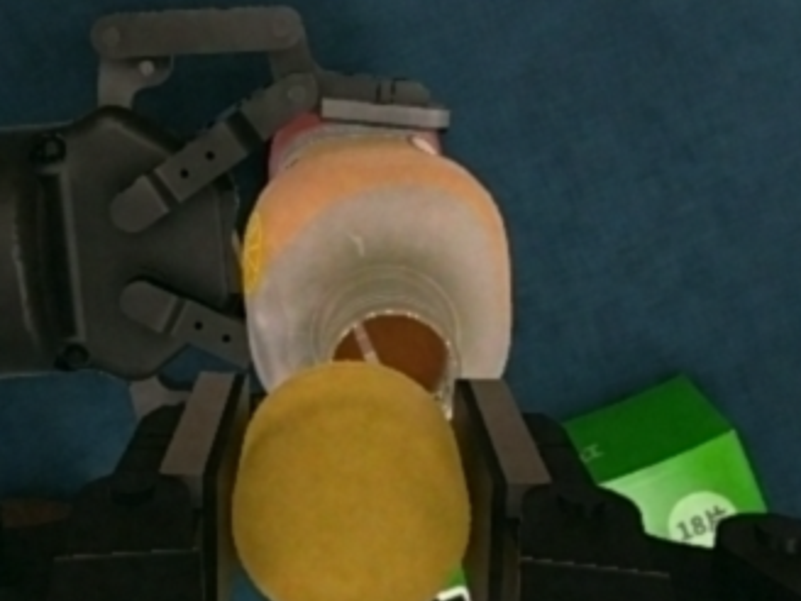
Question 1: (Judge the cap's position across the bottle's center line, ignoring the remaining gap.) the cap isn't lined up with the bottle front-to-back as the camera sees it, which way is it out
forward, toward the camera

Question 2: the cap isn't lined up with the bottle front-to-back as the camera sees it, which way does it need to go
back, away from the camera

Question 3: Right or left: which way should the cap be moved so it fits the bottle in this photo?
right
